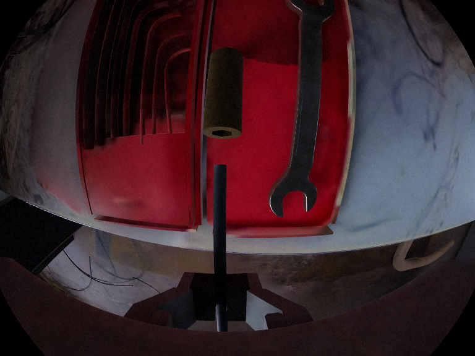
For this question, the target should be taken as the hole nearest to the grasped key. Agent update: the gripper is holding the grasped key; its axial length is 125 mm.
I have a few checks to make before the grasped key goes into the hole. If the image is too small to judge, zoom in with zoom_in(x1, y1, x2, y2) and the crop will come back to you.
zoom_in(160, 100, 270, 210)
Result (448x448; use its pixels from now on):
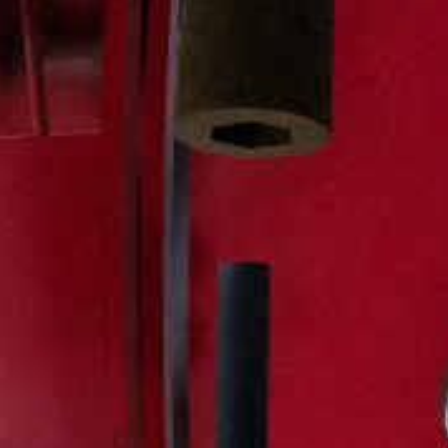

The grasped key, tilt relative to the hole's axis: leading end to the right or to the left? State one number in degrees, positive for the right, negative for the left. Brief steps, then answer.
Leading end at (244, 265)
10 mm back along its center line: (243, 359)
If it were straight, that would be at (241, 359)
The difference has a component of 2.4 px to the right
At about 9.47 px/mm, that's 2.4 / 9.47 = 0.3 mm
Its back end leans asin(0.3 / 10) = 2° that way, so its leading end points to the left
Final answer: -2

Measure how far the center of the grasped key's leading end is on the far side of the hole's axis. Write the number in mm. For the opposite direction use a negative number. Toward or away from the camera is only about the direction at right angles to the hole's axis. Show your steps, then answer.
Leading end at (244, 265), hole at (251, 135)
Gap along the axis ≈ 13.9 mm
Pushed straight in, it lands at (249, 140)
Its miss has a component of 5.0 px further from the camera
Scale that way ≈ 2.83 px/mm
Offset = 5.0 / 2.83 = 1.8 mm
Final answer: 1.8
